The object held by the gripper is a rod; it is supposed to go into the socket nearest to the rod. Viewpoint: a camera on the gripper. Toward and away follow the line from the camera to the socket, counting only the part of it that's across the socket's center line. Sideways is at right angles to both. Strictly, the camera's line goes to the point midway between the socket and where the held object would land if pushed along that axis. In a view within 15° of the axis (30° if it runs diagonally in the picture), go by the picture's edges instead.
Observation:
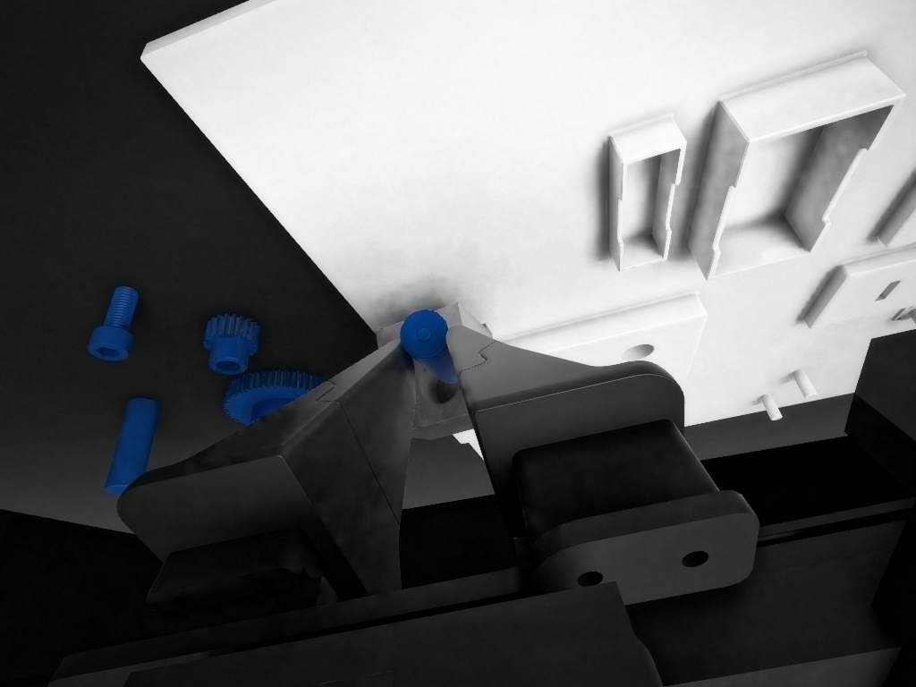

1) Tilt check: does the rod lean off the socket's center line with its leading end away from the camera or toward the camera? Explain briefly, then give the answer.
If it were straight, the rod would be seen about 24° from end-on
It's seen about 14° from end-on
Its rear end leans 24 - 14 = 10° toward the camera, so its leading end points away from the camera
Answer: away

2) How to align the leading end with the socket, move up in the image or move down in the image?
down

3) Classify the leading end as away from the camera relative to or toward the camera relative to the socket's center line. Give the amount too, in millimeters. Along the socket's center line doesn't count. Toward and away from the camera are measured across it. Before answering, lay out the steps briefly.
Leading end at x=450, y=365, socket at x=438, y=381
Gap along the axis ≈ 1.6 mm
Pushed straight in, it lands at x=452, y=366
Its miss has a component of 5.2 px toward the camera
Scale that way ≈ 2.35 px/mm
Offset = 5.2 / 2.35 = 2.2 mm
Answer: 2.2 mm toward

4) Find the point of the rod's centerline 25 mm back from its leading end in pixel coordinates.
x=439, y=351

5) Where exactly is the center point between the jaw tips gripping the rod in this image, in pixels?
x=433, y=342

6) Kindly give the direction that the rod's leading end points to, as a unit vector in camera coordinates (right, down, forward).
[0.14, 0.23, 0.96]

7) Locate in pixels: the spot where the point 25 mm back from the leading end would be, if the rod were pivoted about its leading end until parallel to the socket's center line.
x=424, y=350

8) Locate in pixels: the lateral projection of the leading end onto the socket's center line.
x=437, y=380
